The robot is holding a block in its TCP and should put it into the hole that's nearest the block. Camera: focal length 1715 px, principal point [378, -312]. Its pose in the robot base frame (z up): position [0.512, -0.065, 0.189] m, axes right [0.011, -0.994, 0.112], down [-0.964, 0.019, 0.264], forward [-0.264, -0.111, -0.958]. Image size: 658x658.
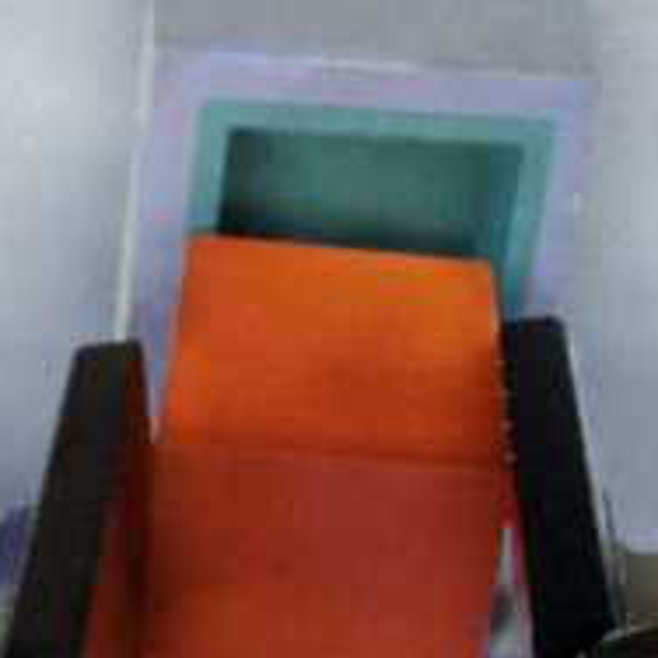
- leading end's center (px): [323, 369]
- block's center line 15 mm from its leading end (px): [320, 477]
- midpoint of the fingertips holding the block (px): [325, 422]
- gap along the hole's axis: 7.7 mm
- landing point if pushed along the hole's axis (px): [317, 322]
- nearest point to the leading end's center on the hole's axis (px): [367, 309]
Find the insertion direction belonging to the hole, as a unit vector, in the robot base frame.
[0.00, 0.00, -1.00]
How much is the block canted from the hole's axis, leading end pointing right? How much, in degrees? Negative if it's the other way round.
6
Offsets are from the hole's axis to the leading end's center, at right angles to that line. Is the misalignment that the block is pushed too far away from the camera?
Yes
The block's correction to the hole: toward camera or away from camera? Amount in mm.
Toward camera, 5.9 mm.
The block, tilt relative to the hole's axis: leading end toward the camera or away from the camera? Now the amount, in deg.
0°
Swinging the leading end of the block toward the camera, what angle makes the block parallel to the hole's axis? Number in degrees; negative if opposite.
0
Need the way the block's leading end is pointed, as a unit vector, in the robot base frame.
[0.02, -0.10, -0.99]
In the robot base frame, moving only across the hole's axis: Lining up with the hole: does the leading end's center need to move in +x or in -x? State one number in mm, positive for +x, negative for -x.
6.6
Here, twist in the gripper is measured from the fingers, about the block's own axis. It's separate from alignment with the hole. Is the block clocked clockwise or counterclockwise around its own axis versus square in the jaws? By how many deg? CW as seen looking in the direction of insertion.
10° clockwise
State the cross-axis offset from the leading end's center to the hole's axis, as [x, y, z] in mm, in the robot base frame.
[6.6, -4.3, 0.0]
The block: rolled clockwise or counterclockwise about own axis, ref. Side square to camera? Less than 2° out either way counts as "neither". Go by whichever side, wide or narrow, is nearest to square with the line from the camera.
clockwise
